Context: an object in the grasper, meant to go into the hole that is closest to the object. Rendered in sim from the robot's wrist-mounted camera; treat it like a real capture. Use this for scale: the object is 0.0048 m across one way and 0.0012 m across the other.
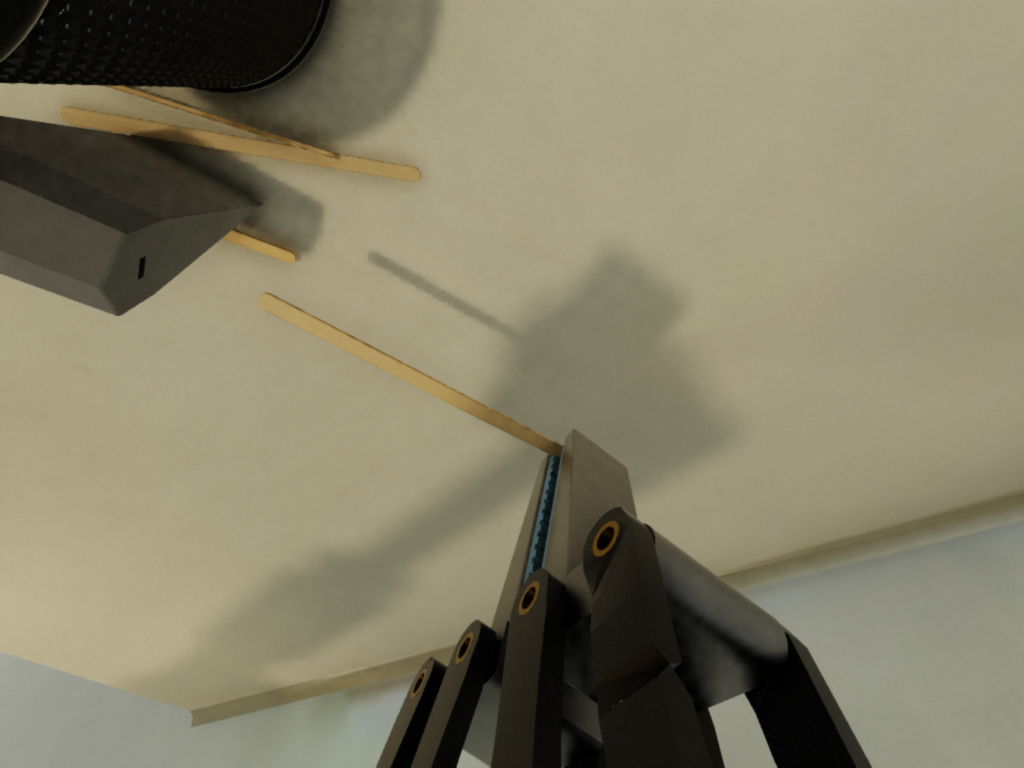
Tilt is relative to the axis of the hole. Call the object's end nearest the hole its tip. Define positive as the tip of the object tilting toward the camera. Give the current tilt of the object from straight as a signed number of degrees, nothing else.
-3

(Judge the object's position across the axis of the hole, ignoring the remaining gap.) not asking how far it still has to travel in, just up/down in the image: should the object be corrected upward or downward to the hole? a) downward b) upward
a

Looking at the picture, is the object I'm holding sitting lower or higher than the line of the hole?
higher

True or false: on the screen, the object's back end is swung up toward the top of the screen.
False

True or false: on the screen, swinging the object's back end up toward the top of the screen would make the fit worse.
False

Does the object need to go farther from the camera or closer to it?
Closer to the camera, by 3.7 mm.

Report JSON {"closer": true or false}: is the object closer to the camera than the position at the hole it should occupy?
{"closer": false}

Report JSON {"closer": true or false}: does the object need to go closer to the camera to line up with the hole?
{"closer": true}
